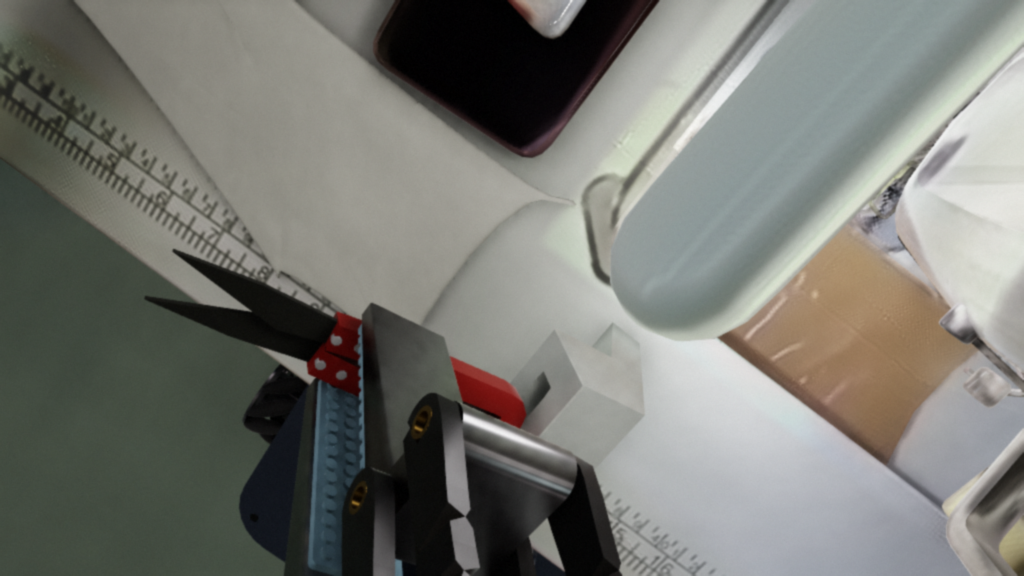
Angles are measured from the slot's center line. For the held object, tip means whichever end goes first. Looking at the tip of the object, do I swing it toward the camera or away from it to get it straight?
Toward

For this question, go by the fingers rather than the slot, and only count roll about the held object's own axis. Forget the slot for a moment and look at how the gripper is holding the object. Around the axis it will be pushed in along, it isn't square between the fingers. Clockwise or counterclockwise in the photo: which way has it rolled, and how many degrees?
counterclockwise, 7 degrees

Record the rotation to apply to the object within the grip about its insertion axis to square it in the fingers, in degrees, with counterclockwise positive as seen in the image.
-7°

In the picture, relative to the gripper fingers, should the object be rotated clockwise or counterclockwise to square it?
It should be rotated clockwise.

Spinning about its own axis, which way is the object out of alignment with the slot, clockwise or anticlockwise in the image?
It's out anticlockwise.

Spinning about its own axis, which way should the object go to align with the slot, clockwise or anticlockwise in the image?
It should go clockwise.

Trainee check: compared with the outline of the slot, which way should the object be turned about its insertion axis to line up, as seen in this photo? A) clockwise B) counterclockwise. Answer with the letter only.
A

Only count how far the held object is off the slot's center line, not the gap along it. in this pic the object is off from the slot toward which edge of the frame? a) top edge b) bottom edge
b

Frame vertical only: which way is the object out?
Toward the bottom
